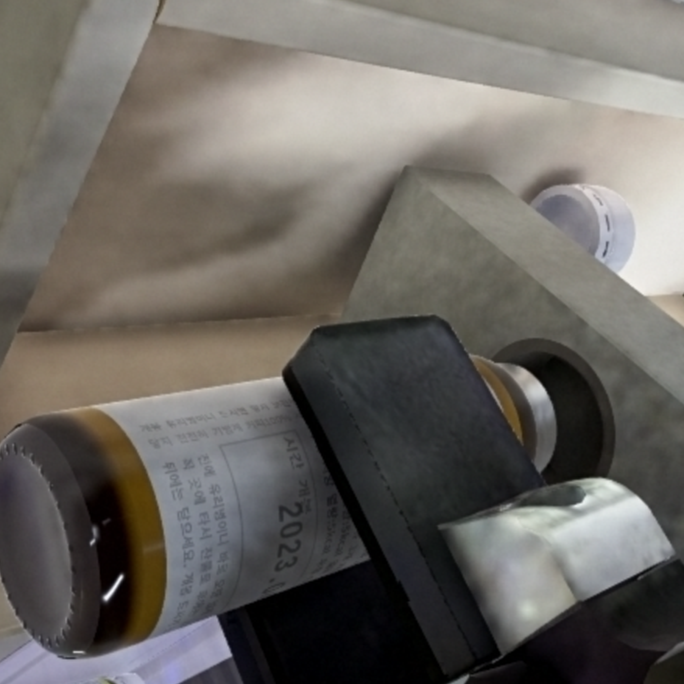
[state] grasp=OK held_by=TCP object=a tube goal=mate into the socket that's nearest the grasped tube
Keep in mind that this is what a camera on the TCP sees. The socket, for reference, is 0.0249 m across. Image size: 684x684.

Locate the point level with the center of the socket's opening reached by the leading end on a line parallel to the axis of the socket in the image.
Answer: (558, 412)
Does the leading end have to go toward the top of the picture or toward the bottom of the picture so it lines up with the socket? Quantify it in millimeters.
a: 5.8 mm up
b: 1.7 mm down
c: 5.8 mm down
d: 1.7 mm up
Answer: b
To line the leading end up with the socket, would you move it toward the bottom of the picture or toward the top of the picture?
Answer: down
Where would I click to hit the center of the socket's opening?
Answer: (538, 427)
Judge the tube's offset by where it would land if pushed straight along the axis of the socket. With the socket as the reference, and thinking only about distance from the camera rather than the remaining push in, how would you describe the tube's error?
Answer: Closer to the camera than the target
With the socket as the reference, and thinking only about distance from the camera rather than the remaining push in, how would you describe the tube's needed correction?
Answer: Further from the camera
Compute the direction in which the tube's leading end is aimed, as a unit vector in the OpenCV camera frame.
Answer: [0.70, -0.13, 0.70]
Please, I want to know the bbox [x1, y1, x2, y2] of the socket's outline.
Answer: [480, 351, 603, 502]
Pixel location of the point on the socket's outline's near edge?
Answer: (601, 414)
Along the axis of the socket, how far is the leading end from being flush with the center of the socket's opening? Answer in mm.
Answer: 12.9 mm
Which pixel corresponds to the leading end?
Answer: (507, 422)
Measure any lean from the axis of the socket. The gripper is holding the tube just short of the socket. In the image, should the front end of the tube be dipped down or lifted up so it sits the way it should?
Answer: down
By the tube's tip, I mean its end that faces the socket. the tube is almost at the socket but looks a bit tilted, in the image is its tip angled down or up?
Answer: its tip is angled up.
